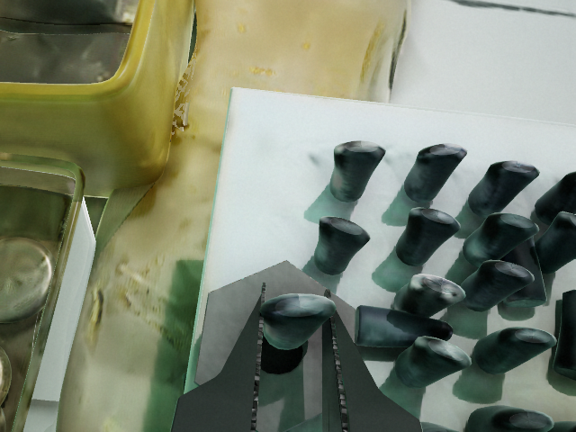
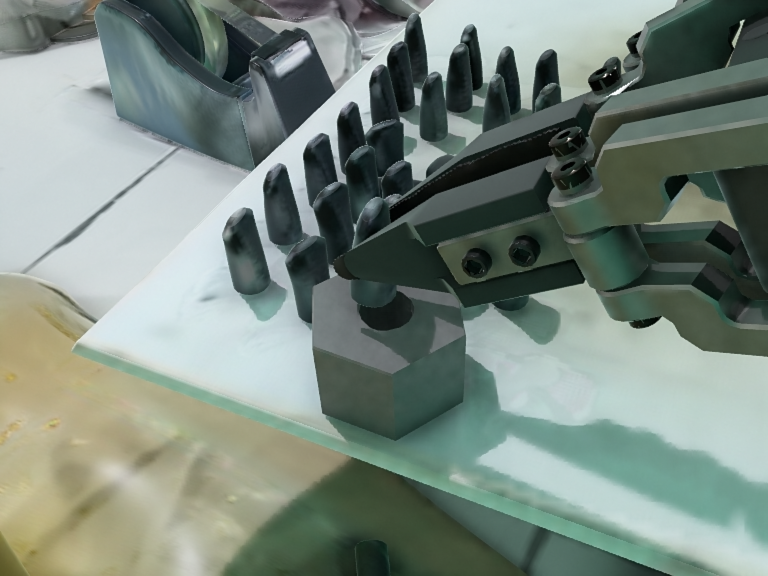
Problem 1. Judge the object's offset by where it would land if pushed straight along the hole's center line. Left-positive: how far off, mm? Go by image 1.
-1.8 mm
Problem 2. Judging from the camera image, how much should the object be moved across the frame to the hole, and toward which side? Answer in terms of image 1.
1.8 mm toward the left
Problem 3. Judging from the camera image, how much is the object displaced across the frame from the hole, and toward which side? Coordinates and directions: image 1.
1.8 mm toward the right
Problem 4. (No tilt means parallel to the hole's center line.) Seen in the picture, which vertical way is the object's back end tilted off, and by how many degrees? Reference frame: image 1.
Down, 2°
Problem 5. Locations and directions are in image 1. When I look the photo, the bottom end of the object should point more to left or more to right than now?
right
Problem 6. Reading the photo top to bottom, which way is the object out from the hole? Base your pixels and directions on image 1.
Toward the top
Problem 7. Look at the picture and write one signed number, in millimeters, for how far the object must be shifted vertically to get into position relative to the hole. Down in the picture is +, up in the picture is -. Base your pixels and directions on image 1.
+3.9 mm
